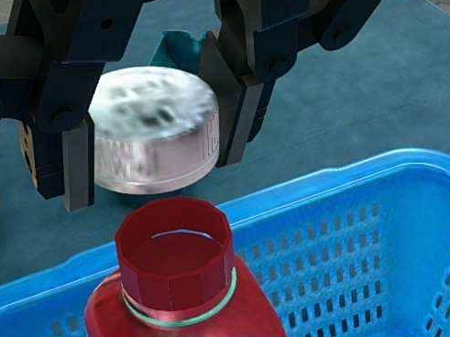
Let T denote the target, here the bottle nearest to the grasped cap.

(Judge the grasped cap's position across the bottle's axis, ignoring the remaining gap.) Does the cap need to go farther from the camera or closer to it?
Closer to the camera, by 12 mm.

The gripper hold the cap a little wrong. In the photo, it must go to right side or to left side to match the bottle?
Right side

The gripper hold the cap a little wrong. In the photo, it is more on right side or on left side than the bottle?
Left side

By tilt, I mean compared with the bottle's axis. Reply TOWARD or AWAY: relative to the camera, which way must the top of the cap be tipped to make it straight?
TOWARD

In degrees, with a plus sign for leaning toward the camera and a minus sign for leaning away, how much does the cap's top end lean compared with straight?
-1.9°

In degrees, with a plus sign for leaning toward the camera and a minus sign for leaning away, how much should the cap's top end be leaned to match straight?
+1.9°

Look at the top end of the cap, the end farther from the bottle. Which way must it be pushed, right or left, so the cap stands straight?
Left

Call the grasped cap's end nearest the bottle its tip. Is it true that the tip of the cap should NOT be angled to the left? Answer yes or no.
yes

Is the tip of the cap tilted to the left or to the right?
The tip is tilted to the left.
